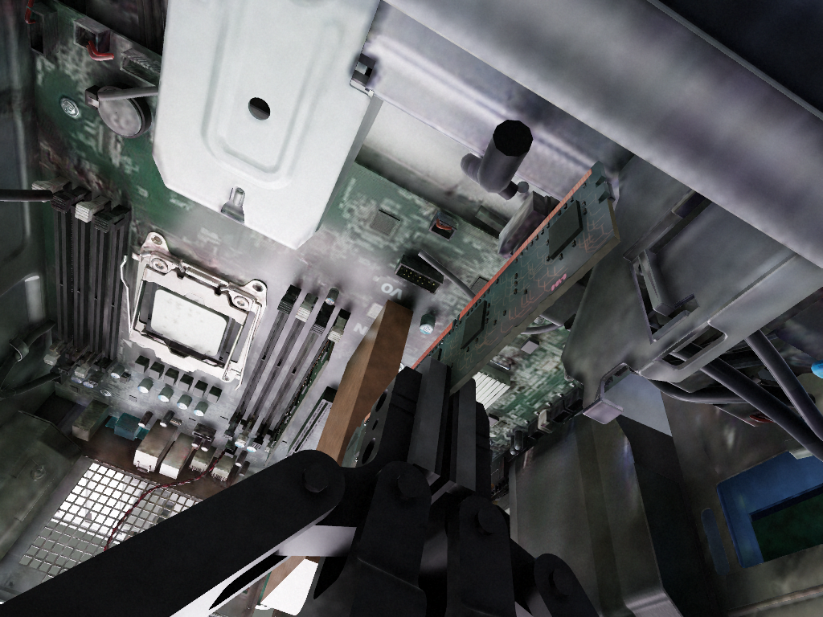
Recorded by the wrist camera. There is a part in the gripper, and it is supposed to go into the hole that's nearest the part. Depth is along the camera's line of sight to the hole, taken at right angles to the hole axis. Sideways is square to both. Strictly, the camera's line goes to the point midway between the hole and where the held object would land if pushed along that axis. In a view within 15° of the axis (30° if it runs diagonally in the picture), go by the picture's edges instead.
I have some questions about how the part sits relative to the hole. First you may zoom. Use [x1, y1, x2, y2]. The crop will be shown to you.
[200, 247, 570, 617]
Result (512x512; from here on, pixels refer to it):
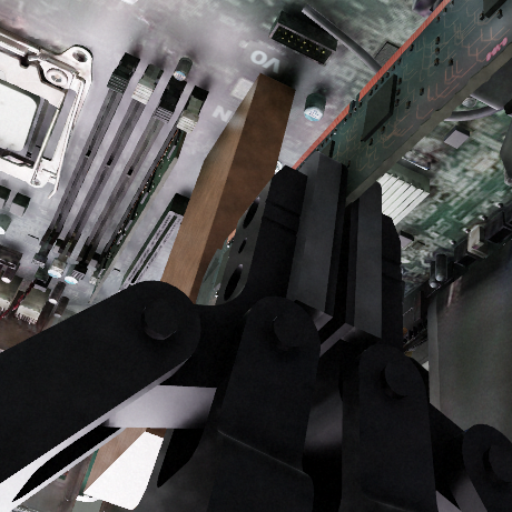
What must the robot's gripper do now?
Swing the part's back end 2° left, pivoting on its leading end. Shift the part 1.8 mm right and 2.0 mm towards the camera. Then push it straight in.
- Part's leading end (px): (212, 288)
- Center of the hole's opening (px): (204, 307)
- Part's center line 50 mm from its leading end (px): (297, 201)
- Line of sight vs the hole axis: 31°
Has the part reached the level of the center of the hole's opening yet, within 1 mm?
No
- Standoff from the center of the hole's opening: 6.4 mm
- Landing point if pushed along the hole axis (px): (203, 298)
